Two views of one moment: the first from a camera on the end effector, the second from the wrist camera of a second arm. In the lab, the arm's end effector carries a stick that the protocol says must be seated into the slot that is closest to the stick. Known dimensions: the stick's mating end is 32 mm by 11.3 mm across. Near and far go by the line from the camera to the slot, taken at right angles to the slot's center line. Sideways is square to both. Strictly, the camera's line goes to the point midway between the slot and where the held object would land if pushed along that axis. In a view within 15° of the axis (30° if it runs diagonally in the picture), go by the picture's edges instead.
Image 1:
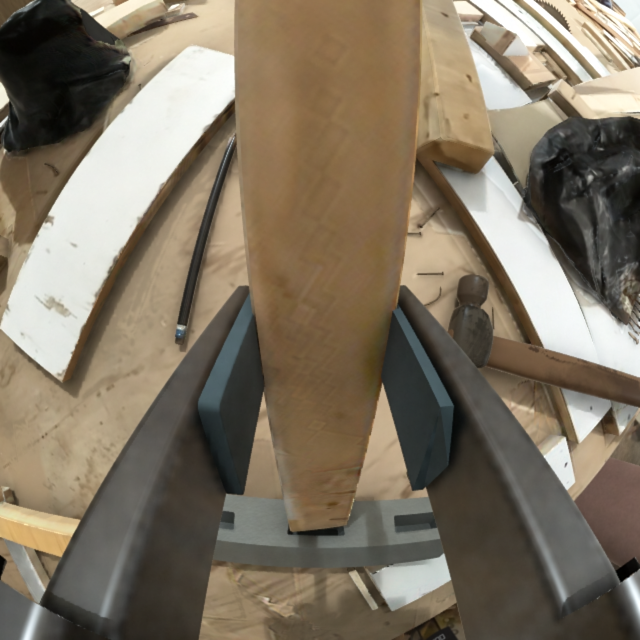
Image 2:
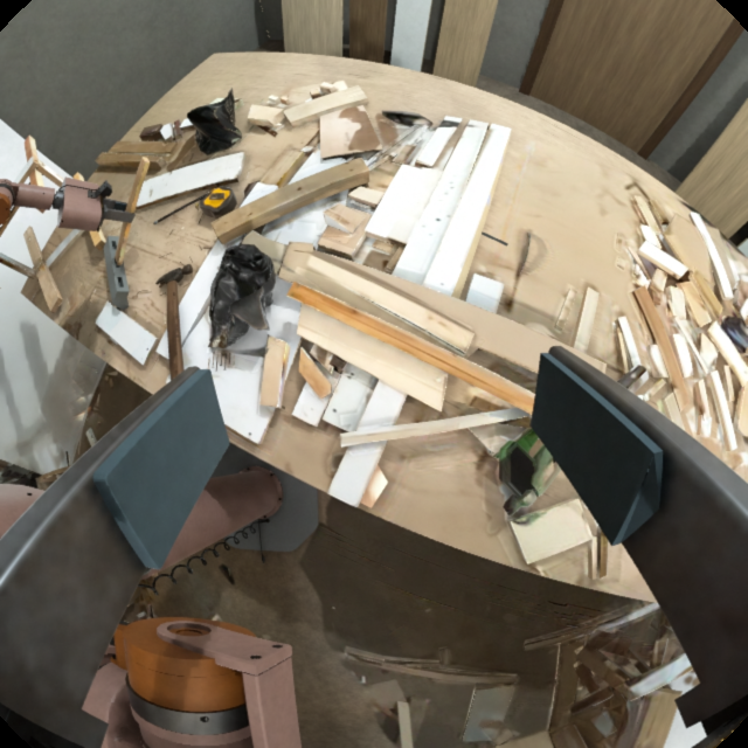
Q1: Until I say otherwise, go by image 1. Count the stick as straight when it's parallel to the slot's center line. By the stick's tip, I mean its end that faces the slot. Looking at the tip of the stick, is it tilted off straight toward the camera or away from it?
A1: Away
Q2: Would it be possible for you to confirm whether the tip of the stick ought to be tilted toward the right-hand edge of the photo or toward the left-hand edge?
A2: It ought to be tilted toward the left-hand edge.
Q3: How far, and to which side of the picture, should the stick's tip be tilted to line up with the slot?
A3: 4° to the left
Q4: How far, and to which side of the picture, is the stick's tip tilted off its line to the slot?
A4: 4° to the right
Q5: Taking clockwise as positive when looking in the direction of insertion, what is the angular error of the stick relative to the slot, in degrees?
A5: -7°
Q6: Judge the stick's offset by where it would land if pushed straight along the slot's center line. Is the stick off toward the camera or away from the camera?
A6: away from the camera
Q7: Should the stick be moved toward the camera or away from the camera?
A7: toward the camera
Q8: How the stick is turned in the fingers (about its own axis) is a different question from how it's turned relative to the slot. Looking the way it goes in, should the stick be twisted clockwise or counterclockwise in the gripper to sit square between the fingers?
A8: It should be twisted clockwise in the gripper.
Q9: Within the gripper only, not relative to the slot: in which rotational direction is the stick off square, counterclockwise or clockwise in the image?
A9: Counterclockwise
